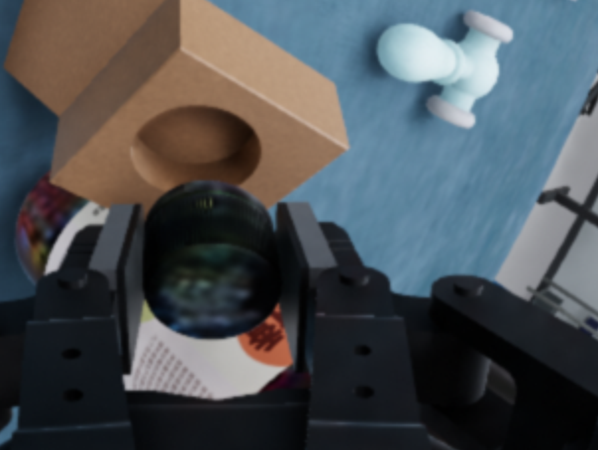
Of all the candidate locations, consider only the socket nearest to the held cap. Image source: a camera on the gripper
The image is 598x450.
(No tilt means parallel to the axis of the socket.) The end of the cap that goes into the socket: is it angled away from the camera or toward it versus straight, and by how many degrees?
Away from the camera, 12°
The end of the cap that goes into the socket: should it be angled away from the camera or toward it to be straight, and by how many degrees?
Toward the camera, 12°
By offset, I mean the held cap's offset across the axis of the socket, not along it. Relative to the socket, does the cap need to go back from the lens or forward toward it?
Back from the lens, 3.5 mm.
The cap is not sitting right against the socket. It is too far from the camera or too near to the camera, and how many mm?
Too near to the camera, by 3.5 mm.
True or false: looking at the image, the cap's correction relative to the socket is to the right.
False
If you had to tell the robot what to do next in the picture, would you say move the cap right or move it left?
I'd say move it left.
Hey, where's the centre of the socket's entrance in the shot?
(196, 154)
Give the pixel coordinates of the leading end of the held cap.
(208, 230)
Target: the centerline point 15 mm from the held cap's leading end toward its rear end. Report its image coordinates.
(211, 278)
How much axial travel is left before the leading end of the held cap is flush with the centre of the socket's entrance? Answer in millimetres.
26.9 mm
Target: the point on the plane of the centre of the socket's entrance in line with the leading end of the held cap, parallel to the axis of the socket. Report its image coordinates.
(205, 144)
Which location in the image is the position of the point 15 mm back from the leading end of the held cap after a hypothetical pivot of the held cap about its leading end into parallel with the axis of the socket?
(211, 286)
